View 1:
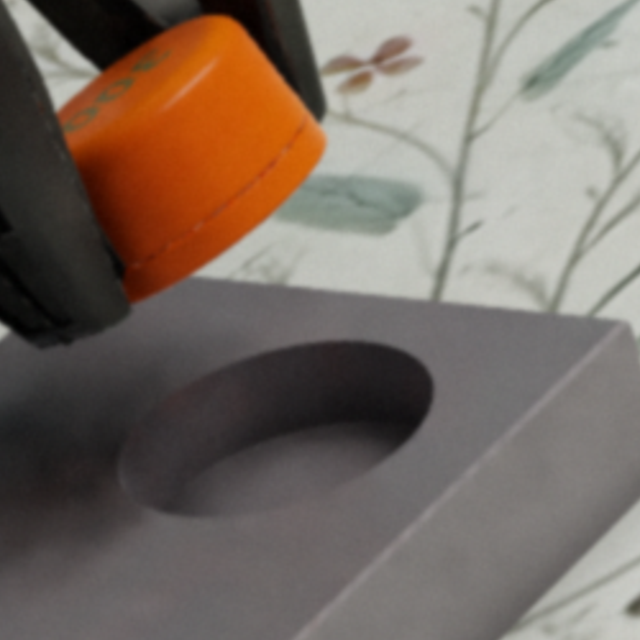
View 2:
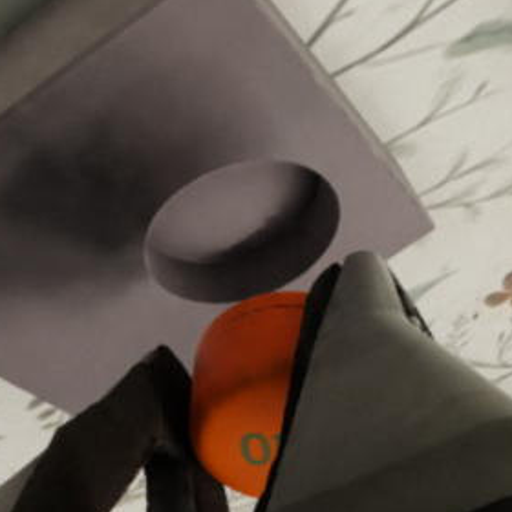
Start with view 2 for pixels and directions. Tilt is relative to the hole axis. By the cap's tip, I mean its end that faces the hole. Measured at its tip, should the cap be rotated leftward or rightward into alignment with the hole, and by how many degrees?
Leftward, 12°
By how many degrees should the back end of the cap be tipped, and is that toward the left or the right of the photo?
12°, toward the right.
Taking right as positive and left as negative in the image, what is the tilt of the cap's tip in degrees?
12°
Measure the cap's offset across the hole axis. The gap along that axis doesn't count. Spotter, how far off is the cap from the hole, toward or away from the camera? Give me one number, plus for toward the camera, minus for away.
-2.1 mm
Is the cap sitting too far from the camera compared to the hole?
Yes
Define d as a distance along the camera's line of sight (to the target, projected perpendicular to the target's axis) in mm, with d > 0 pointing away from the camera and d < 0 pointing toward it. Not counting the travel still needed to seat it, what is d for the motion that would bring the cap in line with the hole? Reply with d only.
-2.1
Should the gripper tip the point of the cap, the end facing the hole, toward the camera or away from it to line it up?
Toward the camera
